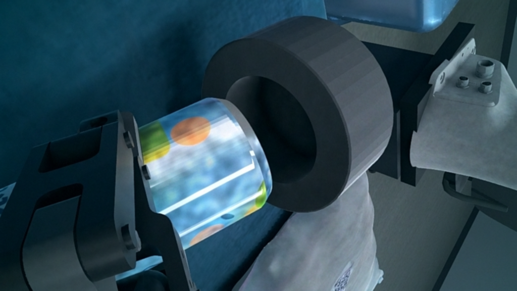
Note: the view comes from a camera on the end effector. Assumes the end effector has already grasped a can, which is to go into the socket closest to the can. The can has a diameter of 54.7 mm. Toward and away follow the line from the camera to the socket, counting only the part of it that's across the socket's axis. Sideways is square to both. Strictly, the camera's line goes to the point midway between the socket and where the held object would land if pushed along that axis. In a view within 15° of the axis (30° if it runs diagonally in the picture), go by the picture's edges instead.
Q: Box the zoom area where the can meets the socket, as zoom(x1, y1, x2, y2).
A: zoom(100, 0, 370, 270)
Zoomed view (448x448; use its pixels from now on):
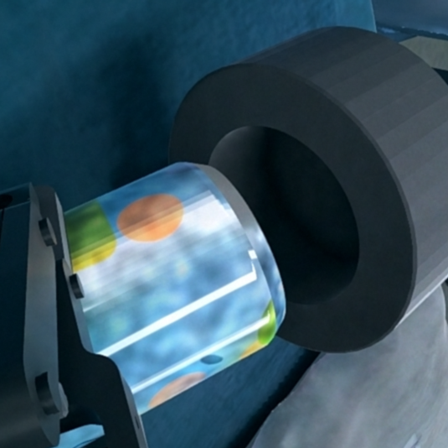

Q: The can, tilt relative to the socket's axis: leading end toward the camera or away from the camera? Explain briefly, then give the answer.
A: If it were straight, the can would be seen about 52° from end-on
It's seen about 74° from end-on
Its tail end leans 74 - 52 = 22° away from the camera, so its leading end points toward the camera
Final answer: Toward

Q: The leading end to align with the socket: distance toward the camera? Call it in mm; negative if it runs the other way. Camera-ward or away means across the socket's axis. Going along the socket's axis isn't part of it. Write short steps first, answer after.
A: Leading end at [240, 244], socket at [277, 219]
Gap along the axis ≈ 23.5 mm
Pushed straight in, it lands at [292, 210]
Its miss has a component of 17.8 px toward the camera
Scale that way ≈ 2.24 px/mm
Offset = 17.8 / 2.24 = 7.9 mm
Final answer: -7.9

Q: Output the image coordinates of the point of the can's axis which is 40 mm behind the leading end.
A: [106, 311]

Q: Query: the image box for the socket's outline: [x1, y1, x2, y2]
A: [206, 126, 359, 304]

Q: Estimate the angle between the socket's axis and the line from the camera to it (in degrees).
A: 49 deg

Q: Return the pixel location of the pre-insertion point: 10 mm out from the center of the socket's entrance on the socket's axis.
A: [255, 233]
